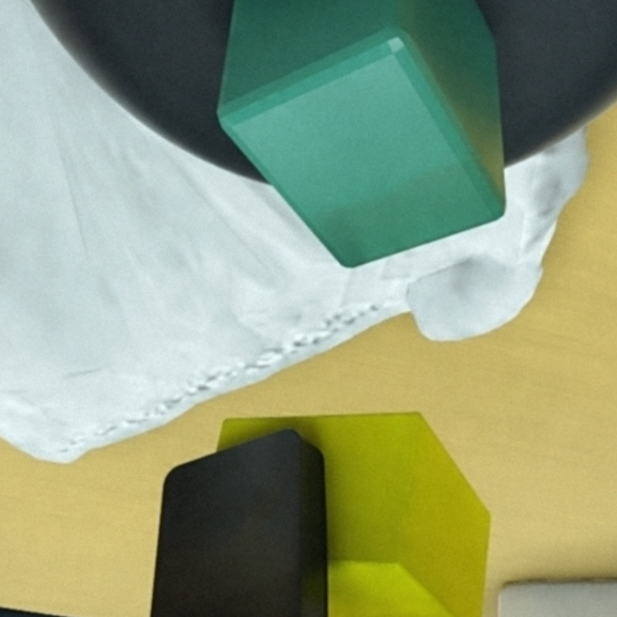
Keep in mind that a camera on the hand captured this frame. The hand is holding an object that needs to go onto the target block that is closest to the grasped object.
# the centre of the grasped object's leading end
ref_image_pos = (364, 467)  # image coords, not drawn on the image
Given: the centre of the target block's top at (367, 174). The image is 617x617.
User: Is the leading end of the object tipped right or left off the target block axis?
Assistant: right
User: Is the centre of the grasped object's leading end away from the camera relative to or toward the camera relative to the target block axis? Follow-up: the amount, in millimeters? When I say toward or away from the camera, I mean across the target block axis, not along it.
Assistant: 26 mm away
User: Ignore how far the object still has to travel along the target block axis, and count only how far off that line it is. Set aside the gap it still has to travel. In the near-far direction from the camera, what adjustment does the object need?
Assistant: Move it nearer the camera.
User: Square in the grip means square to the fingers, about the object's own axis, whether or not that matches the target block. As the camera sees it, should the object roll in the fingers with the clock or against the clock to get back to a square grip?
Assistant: against the clock
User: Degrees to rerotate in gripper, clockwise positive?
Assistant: -8°
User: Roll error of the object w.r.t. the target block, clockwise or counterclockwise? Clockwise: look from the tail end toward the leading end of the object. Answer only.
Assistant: clockwise
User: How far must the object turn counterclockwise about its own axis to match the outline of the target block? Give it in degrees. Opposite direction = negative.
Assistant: 7
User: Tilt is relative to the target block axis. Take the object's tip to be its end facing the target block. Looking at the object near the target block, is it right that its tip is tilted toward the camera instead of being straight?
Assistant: Yes
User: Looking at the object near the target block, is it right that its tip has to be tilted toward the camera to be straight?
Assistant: No
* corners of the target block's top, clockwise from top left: (212, 122), (400, 37), (509, 222), (343, 275)
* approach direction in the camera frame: [0.07, -0.85, 0.51]
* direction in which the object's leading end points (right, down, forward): [0.19, -0.88, 0.43]
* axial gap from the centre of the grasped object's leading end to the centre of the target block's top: 34 mm
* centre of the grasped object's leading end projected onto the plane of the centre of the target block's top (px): (370, 285)
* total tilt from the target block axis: 8°
